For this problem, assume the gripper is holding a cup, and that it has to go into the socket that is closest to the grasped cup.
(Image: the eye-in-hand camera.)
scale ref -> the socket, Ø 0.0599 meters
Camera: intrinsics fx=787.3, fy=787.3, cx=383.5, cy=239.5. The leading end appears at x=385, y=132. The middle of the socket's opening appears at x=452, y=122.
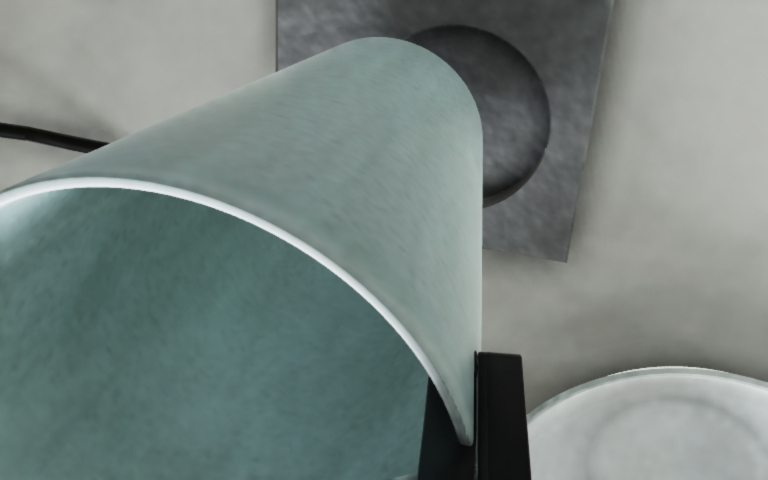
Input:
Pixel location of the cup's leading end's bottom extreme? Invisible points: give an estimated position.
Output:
x=387, y=218

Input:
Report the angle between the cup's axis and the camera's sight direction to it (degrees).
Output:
25

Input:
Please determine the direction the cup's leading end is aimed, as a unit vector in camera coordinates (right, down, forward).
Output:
[0.24, -0.48, 0.85]

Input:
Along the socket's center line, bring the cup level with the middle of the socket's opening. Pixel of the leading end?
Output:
x=407, y=108

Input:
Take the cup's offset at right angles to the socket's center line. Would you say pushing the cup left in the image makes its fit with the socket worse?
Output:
Yes

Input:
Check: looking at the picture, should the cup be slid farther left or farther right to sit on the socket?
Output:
Farther right

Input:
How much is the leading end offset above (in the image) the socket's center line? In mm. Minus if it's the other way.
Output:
3

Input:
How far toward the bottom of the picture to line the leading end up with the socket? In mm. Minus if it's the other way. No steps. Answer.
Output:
3

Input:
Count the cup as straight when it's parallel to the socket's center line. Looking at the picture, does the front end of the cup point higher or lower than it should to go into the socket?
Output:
higher

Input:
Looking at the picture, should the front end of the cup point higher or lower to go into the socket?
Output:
lower
